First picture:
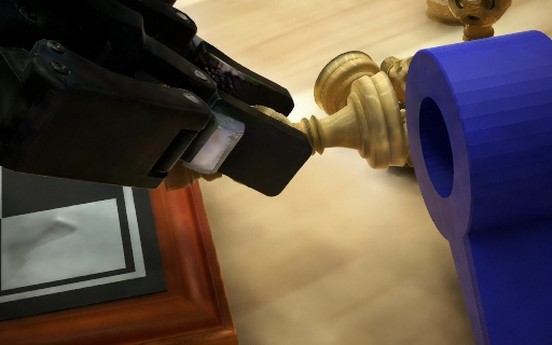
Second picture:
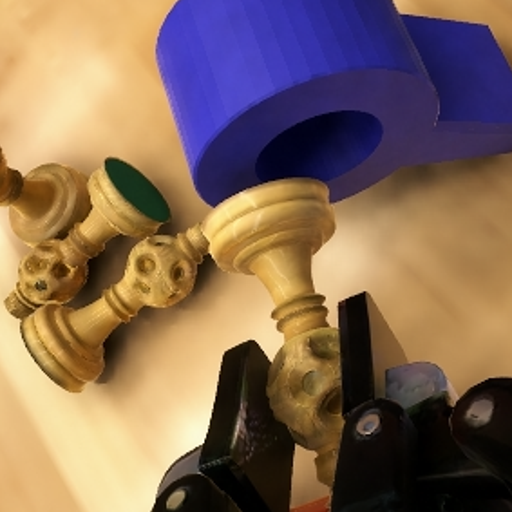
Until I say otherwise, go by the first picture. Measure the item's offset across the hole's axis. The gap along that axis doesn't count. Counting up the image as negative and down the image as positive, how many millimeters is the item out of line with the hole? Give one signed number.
-11.4 mm
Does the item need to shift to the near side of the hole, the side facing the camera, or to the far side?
near
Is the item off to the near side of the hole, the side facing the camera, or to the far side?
far
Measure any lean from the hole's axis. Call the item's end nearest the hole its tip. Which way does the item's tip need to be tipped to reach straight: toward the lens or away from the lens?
Away from the lens, by 3.1°.
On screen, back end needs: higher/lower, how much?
Higher, 2.3°
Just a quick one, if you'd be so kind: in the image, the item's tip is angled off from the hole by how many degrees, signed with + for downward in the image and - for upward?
-2.3°
